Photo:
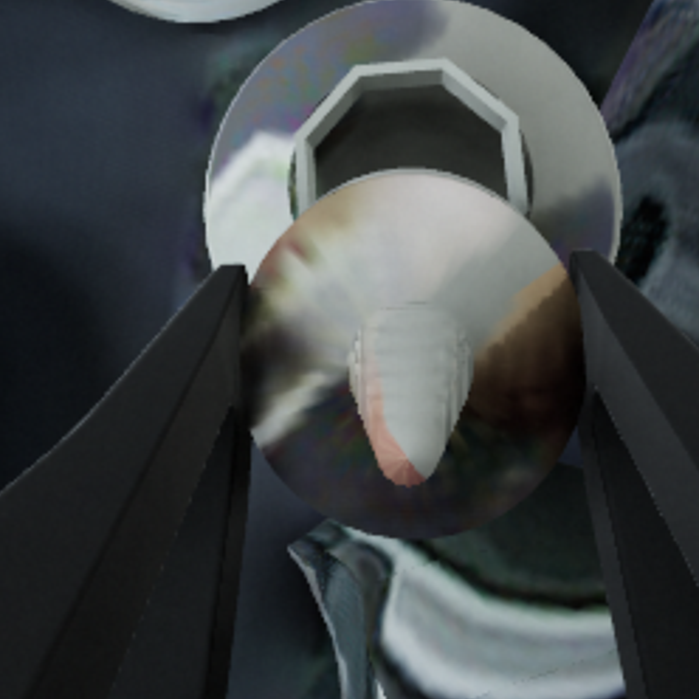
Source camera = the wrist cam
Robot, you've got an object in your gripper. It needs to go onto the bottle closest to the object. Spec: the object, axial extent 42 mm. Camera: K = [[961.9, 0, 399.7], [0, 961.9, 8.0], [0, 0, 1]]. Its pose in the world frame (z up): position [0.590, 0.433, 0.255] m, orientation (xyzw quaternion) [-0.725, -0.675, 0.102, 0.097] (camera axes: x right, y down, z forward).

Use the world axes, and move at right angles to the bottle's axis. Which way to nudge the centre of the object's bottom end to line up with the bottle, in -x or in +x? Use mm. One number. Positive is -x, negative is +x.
19
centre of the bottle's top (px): x=410, y=172
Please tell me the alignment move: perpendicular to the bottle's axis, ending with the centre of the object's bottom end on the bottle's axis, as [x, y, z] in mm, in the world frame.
[-18.6, 1.2, 0.0]
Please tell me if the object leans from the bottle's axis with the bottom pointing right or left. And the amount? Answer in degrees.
right, 0.1°
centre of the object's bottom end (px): x=411, y=326
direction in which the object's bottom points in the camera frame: [0.02, 0.09, 1.00]
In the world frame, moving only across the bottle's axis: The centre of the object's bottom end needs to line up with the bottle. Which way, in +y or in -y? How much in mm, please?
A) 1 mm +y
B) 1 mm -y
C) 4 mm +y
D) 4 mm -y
A
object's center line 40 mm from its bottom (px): x=408, y=450
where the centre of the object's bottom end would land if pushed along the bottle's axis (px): x=411, y=324
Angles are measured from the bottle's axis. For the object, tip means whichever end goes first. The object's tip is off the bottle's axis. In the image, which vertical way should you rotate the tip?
Down
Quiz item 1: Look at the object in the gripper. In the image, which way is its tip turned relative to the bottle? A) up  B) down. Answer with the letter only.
A
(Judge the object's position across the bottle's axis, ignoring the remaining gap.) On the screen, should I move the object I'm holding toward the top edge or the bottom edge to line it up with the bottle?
top
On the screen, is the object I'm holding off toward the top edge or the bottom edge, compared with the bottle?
bottom
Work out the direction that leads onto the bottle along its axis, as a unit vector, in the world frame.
[0.00, 0.00, -1.00]
